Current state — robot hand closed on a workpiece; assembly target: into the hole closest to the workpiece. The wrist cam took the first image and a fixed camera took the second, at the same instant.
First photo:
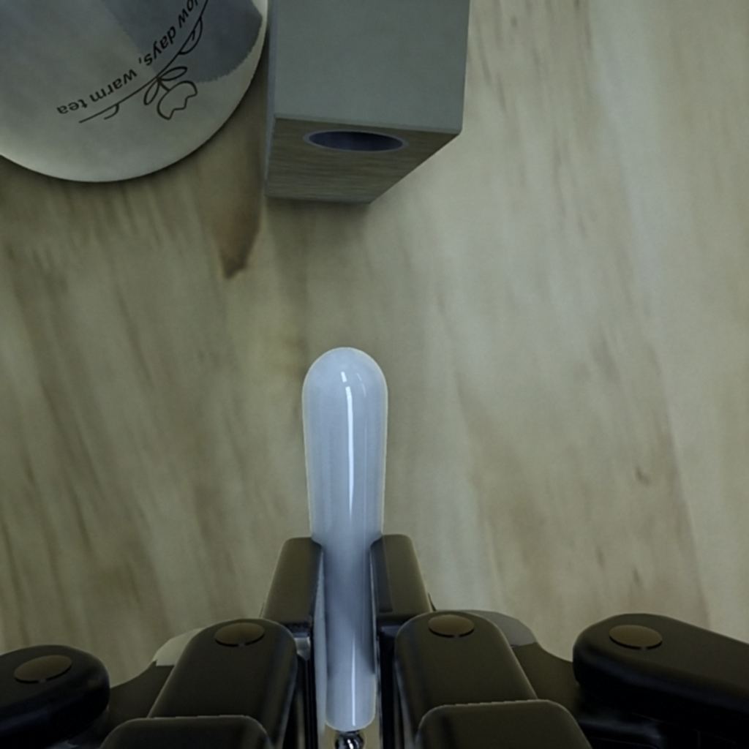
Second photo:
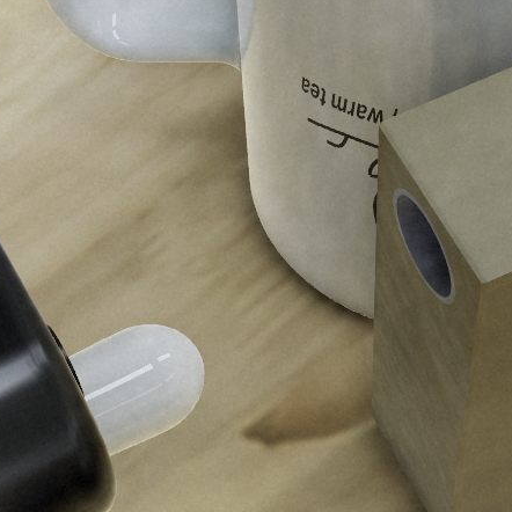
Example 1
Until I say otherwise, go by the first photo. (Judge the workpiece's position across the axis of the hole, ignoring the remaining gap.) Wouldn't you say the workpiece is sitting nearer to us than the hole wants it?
No

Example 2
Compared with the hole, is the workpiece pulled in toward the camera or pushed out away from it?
Pushed out

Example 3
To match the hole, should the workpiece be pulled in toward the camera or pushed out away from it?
Pulled in

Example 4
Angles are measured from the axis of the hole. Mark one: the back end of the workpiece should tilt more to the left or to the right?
left

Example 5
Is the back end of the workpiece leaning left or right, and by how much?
Right, 3°

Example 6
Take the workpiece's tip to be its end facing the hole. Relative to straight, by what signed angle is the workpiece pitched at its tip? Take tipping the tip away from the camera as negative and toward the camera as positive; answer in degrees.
-3°

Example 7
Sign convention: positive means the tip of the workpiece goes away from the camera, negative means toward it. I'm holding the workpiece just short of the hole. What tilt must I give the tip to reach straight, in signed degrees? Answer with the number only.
-3
